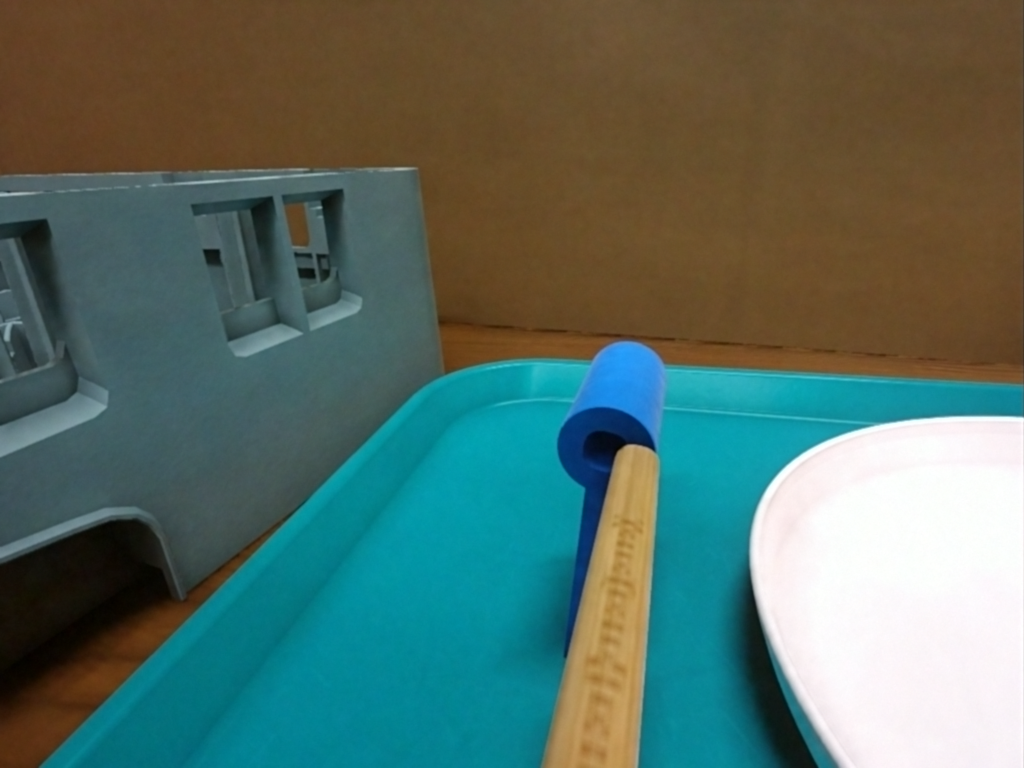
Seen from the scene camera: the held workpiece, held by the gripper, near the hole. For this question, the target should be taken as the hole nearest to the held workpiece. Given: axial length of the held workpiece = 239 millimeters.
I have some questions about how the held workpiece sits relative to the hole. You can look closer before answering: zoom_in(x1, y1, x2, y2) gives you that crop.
zoom_in(540, 330, 790, 580)
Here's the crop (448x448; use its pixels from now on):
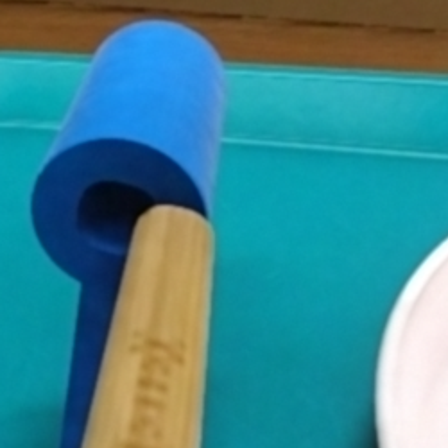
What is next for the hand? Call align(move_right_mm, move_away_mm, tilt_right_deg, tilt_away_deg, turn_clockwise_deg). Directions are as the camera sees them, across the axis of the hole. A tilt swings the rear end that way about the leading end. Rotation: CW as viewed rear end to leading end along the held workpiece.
align(-5.5, 4.1, -1, 2, 0)
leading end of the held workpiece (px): (173, 237)
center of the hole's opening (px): (116, 218)
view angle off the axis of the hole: 29°
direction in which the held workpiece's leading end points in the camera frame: [0.27, -0.34, 0.90]
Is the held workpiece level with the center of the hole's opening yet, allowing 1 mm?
no
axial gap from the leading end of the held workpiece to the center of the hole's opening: 8.0 mm
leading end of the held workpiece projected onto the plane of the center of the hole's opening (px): (181, 197)
